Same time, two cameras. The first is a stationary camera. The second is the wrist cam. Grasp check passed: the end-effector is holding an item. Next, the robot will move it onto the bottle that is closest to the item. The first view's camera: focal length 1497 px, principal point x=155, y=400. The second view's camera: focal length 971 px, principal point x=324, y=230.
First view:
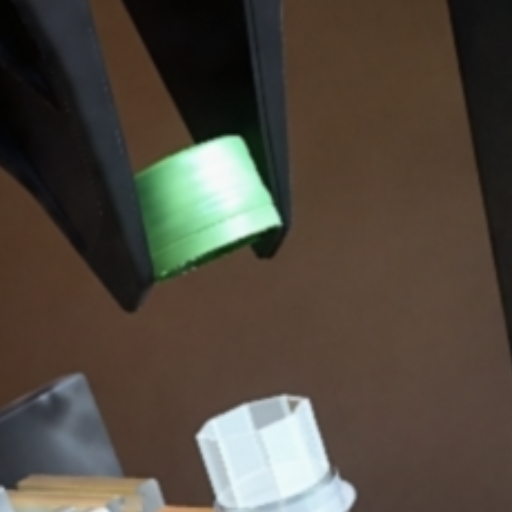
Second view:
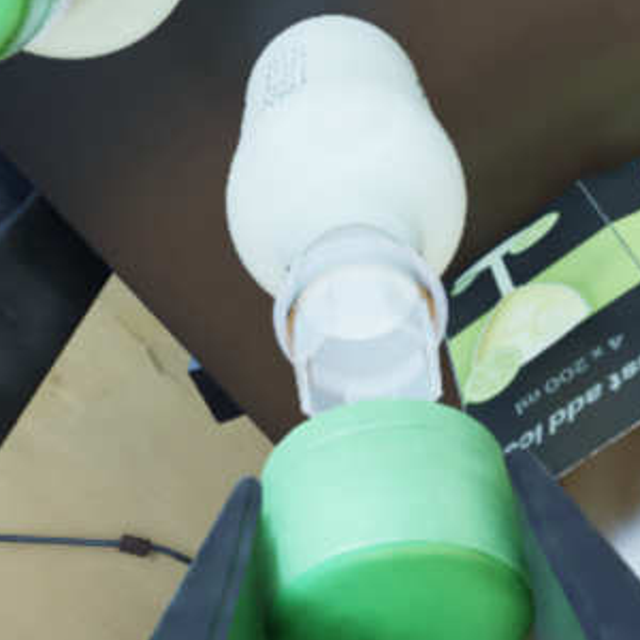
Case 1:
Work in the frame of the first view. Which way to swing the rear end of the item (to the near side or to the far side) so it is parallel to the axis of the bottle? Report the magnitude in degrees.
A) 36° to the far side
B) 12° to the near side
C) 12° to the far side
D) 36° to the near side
B
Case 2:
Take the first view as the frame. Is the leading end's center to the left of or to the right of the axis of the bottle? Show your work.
Leading end at x=211, y=256, bottle at x=252, y=417
Gap along the axis ≈ 29.9 mm
Pushed straight on, it lands at x=264, y=420
Its miss has a component of 10.9 px right
Scale that way ≈ 5.77 px/mm
Offset = 10.9 / 5.77 = 1.9 mm
=> Right
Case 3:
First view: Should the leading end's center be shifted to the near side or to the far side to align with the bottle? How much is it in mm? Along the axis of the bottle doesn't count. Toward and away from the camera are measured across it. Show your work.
The first view: leading end at x=211, y=256, bottle at x=252, y=417
The second view: leading end at x=383, y=484, bottle at x=368, y=377
Let g be the gap along the axis, d the offset away from the first view's camera, and s the offset to the right in the first view
s ≈ 1.9 mm
In the first view it looks 27.7 mm out along the axis: 0.96 g + 0.27 d = 27.7
In the second view it looks 11.2 mm out along the axis: 0.51 g + 0.78 d - 0.37 s = 11.2
Solving: g = 30.1 mm, d = -4.4 mm
=> Far side, 4.4 mm
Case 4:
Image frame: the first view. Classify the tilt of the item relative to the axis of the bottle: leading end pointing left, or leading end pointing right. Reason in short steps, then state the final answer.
Leading end at x=211, y=256
10 mm back along its center line: x=188, y=201
If it were straight, that would be at x=193, y=199
The difference has a component of 5.9 px left
At about 6.02 px/mm, that's 5.9 / 6.02 = 1.0 mm
Its rear end leans asin(1.0 / 10) = 6° that way, so its leading end points right
=> Right
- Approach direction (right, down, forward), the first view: [0.31, 0.92, 0.24]
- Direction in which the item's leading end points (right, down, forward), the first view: [0.40, 0.92, 0.02]
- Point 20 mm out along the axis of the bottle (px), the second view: x=380, y=465
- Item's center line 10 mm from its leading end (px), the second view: x=393, y=567
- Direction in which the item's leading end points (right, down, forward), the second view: [-0.05, -0.57, 0.82]
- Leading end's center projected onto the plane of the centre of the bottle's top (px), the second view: x=365, y=347
